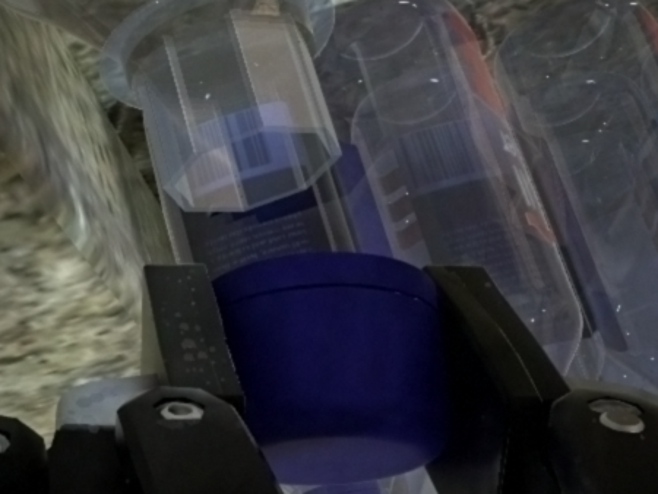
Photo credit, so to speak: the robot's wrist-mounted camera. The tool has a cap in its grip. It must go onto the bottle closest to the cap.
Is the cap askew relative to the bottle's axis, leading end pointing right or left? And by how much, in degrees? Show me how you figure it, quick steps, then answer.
Leading end at (314,298)
20 mm back along its center line: (327,457)
If it were straight, that would be at (360,453)
The difference has a component of 33.6 px left
At about 8.63 px/mm, that's 33.6 / 8.63 = 3.9 mm
Its back end leans asin(3.9 / 20) = 11° that way, so its leading end points right
Answer: Right, 11°

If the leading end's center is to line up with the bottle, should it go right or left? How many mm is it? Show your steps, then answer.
Leading end at (314,298), bottle at (253,171)
Gap along the axis ≈ 19.1 mm
Pushed straight on, it lands at (274,163)
Its miss has a component of 22.6 px right
Scale that way ≈ 7.79 px/mm
Offset = 22.6 / 7.79 = 2.9 mm
Answer: Left, 2.9 mm

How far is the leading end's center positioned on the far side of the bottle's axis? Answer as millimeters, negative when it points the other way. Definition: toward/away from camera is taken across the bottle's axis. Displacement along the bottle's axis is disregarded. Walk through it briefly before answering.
Leading end at (314,298), bottle at (253,171)
Gap along the axis ≈ 19.1 mm
Pushed straight on, it lands at (274,163)
Its miss has a component of 1.2 px closer to the camera
Scale that way ≈ 3.29 px/mm
Offset = 1.2 / 3.29 = 0.4 mm
Answer: -0.4

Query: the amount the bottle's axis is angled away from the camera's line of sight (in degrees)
65°

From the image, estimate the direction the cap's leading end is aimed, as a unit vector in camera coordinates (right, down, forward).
[-0.01, -0.91, 0.42]

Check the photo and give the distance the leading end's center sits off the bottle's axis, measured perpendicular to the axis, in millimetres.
2.9 mm
